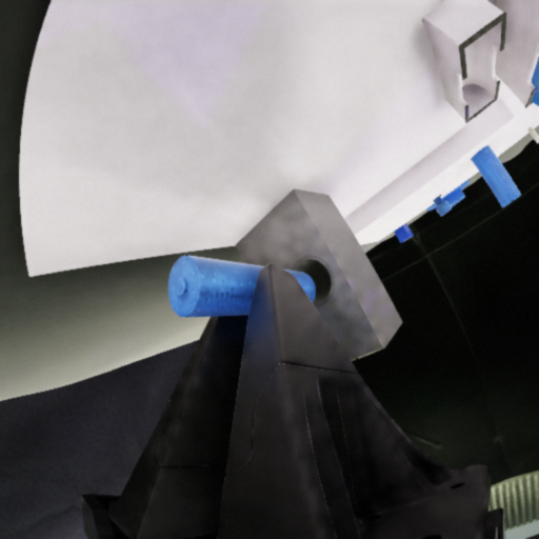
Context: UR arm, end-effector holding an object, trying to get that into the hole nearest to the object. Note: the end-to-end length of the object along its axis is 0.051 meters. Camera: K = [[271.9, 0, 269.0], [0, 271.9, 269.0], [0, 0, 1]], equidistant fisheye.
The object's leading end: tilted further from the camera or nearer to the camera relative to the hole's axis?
further
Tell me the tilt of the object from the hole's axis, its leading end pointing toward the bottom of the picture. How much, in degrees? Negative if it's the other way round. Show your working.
Leading end at (299, 291)
50 mm back along its center line: (181, 286)
If it were straight, that would be at (183, 334)
The difference has a component of 45.2 px toward the top of the picture
At about 4.22 px/mm, that's 45.2 / 4.22 = 10.7 mm
Its tail end leans asin(10.7 / 50) = 12° that way, so its leading end points toward the bottom of the picture
=> 12
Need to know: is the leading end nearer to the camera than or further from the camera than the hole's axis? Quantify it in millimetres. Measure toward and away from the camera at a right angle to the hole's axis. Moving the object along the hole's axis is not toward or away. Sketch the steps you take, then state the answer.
Leading end at (299, 291), hole at (311, 281)
Gap along the axis ≈ 3.4 mm
Pushed straight in, it lands at (304, 289)
Its miss has a component of 9.1 px further from the camera
Scale that way ≈ 2.21 px/mm
Offset = 9.1 / 2.21 = 4.1 mm
=> 4.1 mm further
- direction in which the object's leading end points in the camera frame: [0.63, 0.09, 0.77]
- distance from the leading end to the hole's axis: 4.6 mm
